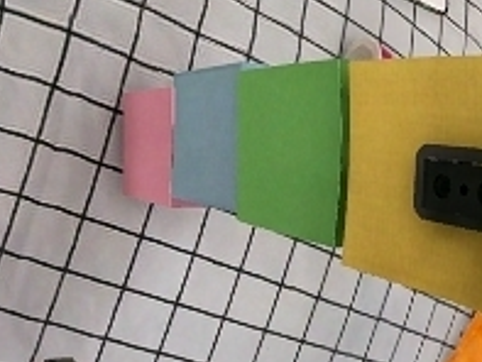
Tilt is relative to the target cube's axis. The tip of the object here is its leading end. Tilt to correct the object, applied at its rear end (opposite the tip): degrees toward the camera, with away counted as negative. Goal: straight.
5°

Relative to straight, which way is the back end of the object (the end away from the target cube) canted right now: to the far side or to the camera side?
Far side

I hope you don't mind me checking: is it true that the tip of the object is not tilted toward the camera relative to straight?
No

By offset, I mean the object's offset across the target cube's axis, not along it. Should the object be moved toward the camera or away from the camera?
away from the camera

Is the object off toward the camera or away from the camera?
toward the camera

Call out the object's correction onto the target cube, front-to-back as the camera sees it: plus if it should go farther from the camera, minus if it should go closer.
+7 mm

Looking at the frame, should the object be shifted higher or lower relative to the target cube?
Higher

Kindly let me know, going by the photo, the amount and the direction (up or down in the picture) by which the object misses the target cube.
Down, 3 mm
